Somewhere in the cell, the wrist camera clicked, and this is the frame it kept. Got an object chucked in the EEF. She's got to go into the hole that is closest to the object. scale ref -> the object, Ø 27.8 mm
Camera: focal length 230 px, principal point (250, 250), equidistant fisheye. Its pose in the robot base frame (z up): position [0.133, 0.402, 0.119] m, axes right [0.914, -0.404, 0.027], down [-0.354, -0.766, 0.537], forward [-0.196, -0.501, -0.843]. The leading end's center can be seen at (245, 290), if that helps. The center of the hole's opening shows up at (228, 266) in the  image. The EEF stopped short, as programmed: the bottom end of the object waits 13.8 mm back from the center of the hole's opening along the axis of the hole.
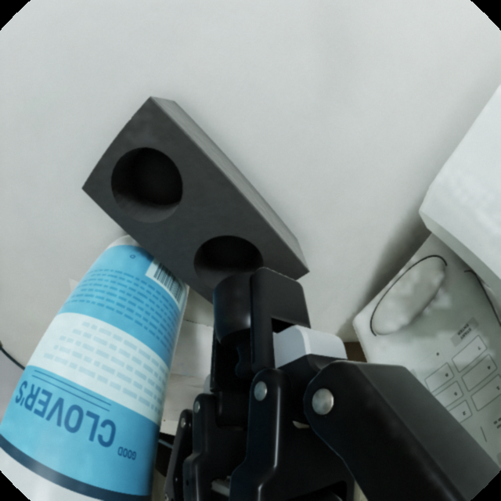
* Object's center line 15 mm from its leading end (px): (250, 322)
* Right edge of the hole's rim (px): (263, 267)
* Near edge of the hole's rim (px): (228, 235)
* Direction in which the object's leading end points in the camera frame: [-0.13, -0.73, 0.67]
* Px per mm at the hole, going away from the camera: 1.7
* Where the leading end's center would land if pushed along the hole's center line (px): (245, 270)
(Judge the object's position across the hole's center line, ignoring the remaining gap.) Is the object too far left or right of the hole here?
right
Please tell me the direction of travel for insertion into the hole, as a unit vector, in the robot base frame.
[0.00, 0.00, -1.00]
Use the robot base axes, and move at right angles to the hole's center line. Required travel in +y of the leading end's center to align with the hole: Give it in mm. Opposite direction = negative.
5.6
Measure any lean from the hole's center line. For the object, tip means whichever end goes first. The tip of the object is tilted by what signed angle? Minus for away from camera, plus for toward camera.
+15°
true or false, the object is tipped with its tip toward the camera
true
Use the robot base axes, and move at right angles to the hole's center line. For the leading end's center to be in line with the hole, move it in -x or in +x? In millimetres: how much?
-x, 6.0 mm
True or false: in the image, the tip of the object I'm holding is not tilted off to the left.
False
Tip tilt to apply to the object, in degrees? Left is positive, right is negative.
-7°
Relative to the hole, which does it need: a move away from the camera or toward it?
toward
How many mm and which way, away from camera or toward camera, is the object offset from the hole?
2.2 mm away from the camera.
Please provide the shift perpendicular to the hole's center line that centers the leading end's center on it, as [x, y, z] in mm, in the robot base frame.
[-6.0, 5.6, 0.0]
